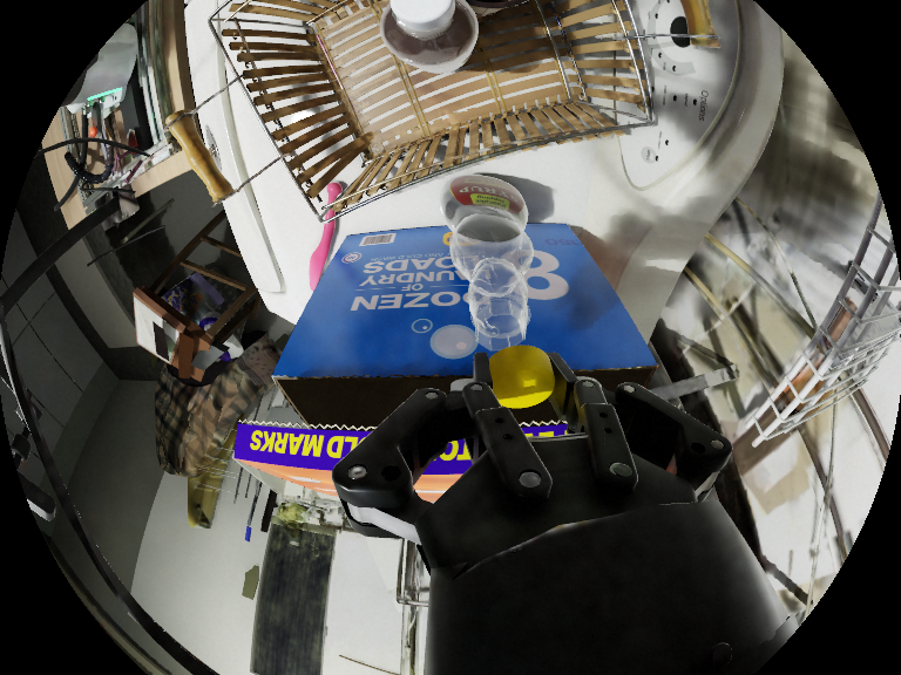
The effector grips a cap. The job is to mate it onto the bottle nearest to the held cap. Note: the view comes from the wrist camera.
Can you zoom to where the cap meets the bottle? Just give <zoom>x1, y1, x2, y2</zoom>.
<zoom>460, 310, 590, 440</zoom>
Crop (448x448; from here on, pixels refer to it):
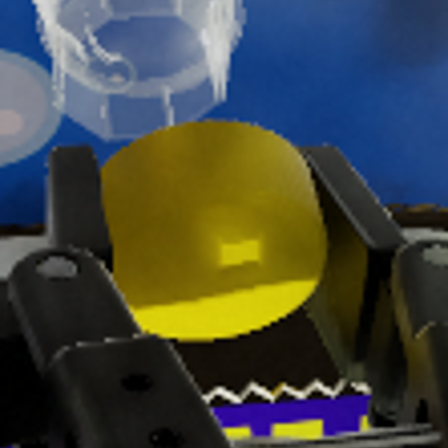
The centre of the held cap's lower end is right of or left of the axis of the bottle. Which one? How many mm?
6.3 mm right
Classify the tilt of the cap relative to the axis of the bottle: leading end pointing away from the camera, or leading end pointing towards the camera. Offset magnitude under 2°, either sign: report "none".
none
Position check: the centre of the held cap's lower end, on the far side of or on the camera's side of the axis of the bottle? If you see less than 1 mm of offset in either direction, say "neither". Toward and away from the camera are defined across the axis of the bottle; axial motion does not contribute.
Far side
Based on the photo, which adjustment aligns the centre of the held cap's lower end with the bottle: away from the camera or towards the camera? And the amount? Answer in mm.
8.1 mm towards
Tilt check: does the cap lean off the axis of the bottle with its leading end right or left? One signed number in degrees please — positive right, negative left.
-1
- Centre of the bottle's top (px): [141, 78]
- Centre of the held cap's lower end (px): [200, 198]
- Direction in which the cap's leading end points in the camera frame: [0.01, -0.68, 0.73]
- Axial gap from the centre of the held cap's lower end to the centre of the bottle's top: 19.9 mm
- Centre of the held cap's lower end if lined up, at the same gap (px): [154, 170]
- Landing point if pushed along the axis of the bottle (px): [185, 107]
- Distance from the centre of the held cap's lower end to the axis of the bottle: 10.2 mm
